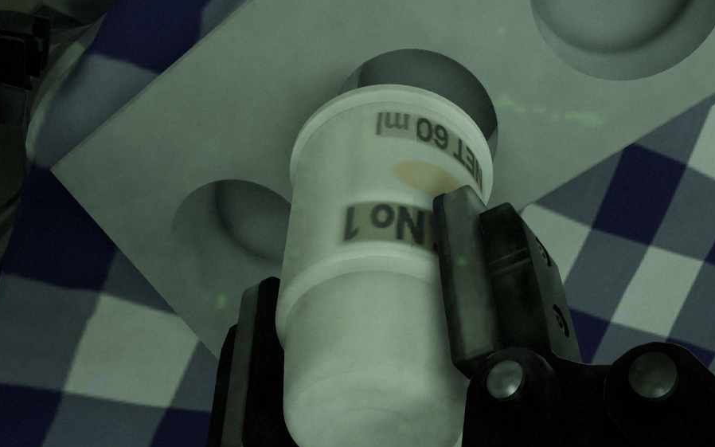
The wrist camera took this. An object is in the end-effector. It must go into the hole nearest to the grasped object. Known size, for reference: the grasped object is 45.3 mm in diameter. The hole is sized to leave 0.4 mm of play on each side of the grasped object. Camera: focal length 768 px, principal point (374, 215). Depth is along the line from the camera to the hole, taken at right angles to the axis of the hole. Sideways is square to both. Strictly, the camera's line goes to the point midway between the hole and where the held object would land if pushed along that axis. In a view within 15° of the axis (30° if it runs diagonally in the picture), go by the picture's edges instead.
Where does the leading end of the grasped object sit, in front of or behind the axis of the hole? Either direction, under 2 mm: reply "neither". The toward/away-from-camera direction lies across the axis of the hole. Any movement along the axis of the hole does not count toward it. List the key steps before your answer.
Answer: Leading end at (391, 172), hole at (412, 133)
Gap along the axis ≈ 37.8 mm
Pushed straight in, it lands at (413, 124)
Its miss has a component of 9.2 px toward the viewer
Scale that way ≈ 3.52 px/mm
Offset = 9.2 / 3.52 = 2.6 mm
Answer: In front
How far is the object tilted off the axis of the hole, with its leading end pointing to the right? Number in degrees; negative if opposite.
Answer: -12
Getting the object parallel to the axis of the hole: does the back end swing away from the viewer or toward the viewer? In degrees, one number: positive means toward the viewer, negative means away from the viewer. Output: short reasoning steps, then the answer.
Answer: Leading end at (391, 172)
50 mm back along its center line: (379, 334)
If it were straight, that would be at (342, 274)
The difference has a component of 44.8 px away from the viewer
At about 4.98 px/mm, that's 44.8 / 4.98 = 9.0 mm
Its back end leans asin(9.0 / 50) = 10° that way, so its leading end points toward the viewer
Answer: 10
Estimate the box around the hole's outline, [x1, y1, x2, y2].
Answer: [330, 49, 497, 211]
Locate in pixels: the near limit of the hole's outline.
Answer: (448, 57)
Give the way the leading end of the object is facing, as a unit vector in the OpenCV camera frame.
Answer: [0.06, -0.61, 0.79]
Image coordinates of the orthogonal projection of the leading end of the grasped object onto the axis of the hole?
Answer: (389, 183)
